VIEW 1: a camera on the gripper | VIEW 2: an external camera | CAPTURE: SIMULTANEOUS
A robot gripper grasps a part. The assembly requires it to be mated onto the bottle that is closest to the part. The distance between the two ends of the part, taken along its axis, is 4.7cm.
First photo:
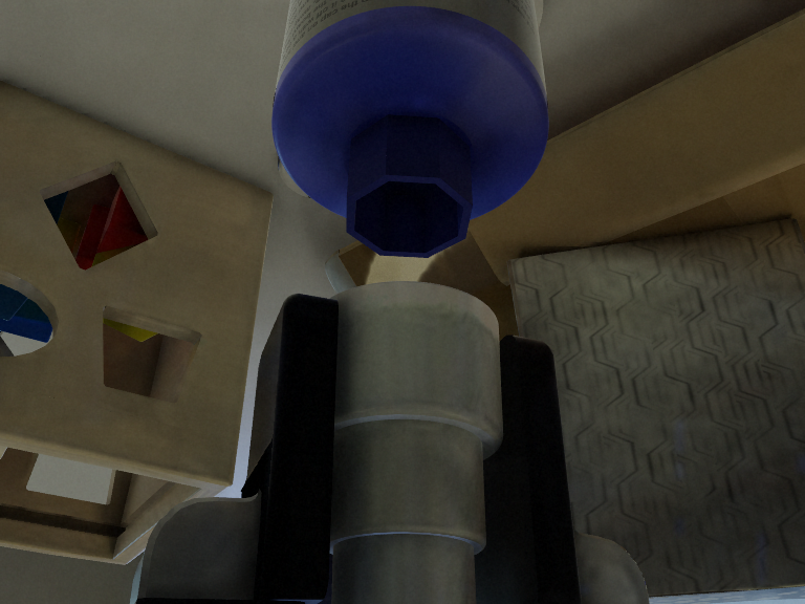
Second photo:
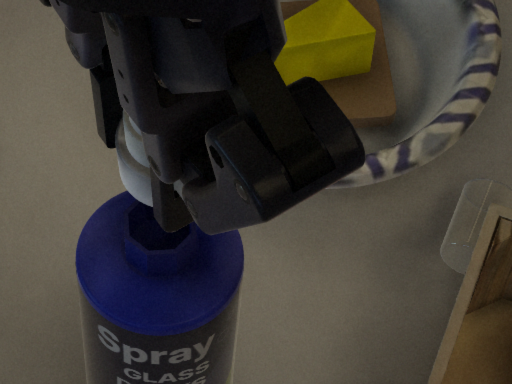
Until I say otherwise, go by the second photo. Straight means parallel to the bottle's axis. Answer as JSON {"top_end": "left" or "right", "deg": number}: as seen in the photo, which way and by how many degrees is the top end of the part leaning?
{"top_end": "left", "deg": 2}
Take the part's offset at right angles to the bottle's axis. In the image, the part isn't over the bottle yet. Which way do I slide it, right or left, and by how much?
Left, 3.0 mm
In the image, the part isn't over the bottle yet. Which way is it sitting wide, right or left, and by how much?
Right, 3.0 mm
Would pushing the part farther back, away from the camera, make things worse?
Yes
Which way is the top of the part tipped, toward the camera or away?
toward
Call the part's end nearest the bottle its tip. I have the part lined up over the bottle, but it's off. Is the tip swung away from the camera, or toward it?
Away from the camera.
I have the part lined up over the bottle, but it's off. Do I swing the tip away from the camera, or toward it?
Toward the camera.
